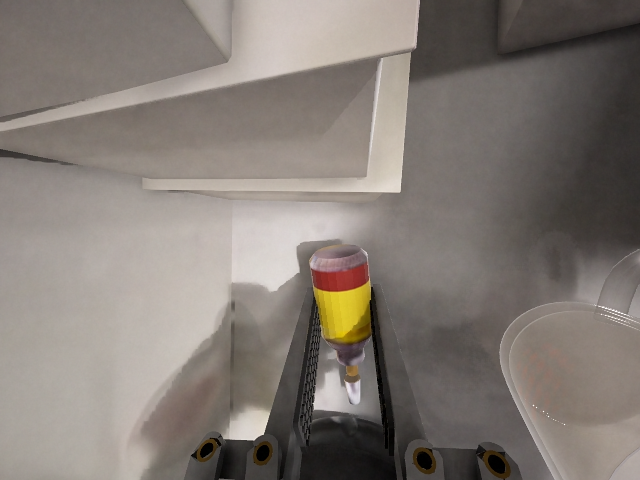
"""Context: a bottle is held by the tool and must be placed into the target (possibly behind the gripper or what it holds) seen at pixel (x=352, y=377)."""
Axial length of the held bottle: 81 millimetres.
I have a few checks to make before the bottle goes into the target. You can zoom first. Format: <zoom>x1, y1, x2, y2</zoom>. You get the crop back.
<zoom>300, 330, 400, 430</zoom>
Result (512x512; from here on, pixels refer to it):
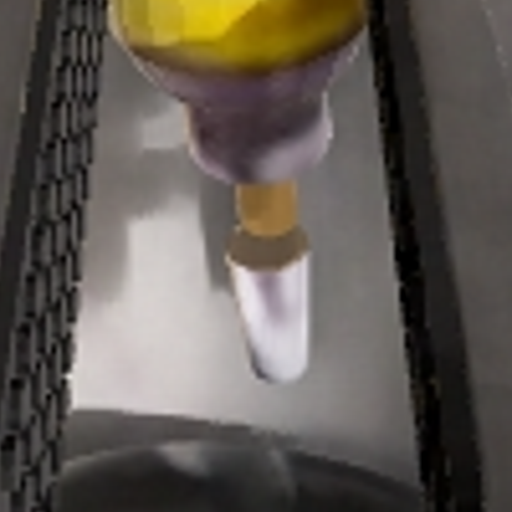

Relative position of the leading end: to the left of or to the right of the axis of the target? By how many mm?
Right, 0.7 mm

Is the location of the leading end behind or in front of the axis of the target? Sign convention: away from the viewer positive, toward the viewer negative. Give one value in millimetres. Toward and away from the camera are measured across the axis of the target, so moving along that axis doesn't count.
-4.4

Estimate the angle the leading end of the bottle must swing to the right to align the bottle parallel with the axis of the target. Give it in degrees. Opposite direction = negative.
-1

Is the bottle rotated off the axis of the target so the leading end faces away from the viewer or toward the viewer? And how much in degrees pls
Away, 7°

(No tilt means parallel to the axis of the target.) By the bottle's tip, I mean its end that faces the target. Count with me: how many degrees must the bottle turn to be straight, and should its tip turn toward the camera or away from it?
7 degrees, toward the camera.

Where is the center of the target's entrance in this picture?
[266, 244]

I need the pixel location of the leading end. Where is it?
[269, 213]

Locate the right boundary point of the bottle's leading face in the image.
[299, 211]

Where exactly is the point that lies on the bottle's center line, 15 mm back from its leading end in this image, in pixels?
[256, 110]

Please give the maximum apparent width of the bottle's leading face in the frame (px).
60 px

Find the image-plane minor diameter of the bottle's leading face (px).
45 px

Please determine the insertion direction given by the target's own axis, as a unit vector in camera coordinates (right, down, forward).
[0.11, 0.99, 0.11]

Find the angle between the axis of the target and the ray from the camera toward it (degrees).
54°

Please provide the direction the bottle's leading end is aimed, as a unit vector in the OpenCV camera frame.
[0.14, 0.96, 0.23]

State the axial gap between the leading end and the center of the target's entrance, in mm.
7.1 mm

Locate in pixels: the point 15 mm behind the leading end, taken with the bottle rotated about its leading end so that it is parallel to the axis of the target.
[257, 100]

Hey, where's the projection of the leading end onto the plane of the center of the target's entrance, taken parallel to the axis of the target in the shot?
[274, 267]
